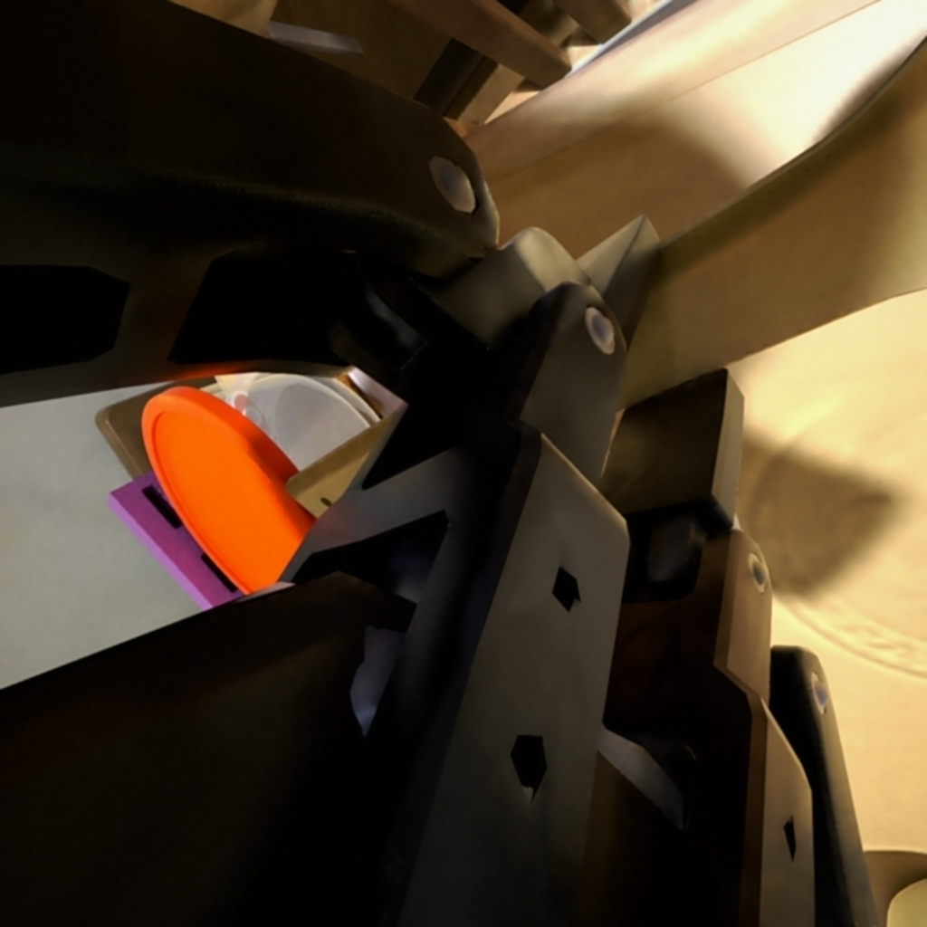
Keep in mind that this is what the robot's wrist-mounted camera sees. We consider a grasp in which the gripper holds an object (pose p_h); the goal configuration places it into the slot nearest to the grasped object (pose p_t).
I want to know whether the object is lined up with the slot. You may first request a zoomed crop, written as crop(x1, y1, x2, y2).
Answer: crop(150, 420, 350, 620)
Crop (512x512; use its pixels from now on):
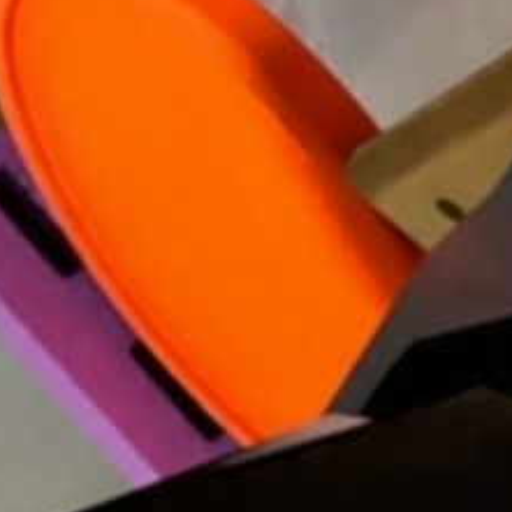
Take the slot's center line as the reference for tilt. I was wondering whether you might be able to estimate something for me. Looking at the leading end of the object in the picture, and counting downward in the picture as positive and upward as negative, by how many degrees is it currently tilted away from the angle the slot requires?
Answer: -4°
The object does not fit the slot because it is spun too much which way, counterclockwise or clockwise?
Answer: counterclockwise
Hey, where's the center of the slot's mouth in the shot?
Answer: (182, 386)
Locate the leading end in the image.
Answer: (416, 221)
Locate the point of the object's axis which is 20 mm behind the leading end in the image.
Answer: (466, 196)
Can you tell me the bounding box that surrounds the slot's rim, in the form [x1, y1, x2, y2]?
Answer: [124, 327, 238, 445]
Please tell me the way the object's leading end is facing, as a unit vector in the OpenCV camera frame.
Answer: [-0.63, 0.27, 0.73]
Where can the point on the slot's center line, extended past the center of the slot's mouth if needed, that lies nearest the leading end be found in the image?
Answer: (415, 219)
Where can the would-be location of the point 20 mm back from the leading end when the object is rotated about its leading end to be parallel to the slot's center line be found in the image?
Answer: (464, 187)
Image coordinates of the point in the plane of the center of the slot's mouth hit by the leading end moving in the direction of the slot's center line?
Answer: (183, 387)
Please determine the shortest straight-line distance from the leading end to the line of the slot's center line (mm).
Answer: 0.3 mm
